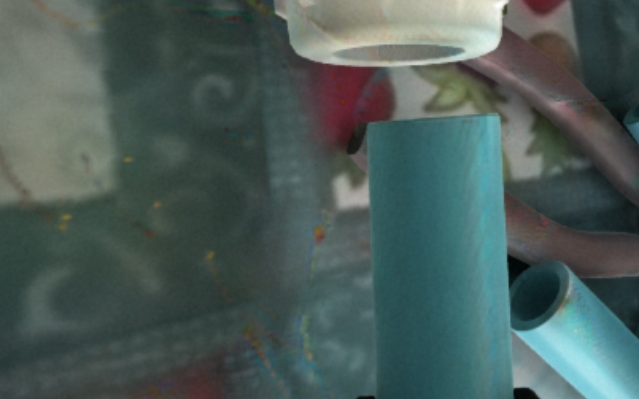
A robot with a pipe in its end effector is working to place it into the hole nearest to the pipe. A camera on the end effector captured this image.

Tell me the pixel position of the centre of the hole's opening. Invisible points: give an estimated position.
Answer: (398, 54)

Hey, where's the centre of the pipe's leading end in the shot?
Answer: (433, 115)

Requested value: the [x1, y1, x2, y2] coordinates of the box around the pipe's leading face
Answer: [366, 110, 499, 119]

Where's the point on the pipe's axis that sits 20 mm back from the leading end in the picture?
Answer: (438, 243)

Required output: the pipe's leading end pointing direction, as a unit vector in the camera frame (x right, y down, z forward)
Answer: [-0.04, -1.00, 0.05]

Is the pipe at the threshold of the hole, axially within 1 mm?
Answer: No

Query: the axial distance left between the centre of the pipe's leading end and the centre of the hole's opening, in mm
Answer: 10.9 mm

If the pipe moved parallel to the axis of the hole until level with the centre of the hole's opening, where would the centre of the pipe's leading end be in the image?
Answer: (430, 46)

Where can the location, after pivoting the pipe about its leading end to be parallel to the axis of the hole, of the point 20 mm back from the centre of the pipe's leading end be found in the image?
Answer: (438, 242)

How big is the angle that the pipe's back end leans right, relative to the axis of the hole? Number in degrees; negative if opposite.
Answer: 0.0

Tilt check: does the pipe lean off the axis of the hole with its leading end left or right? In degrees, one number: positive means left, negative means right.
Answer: 0.0

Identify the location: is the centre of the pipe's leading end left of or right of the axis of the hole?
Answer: Right

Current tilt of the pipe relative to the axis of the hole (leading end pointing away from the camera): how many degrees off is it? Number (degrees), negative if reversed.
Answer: 0.8

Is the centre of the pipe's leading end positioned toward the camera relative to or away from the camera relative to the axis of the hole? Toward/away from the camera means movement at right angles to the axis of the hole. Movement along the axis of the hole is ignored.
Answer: Toward

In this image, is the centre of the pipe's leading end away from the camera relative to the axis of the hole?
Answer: No

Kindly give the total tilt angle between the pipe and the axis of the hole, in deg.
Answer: 0.8 degrees
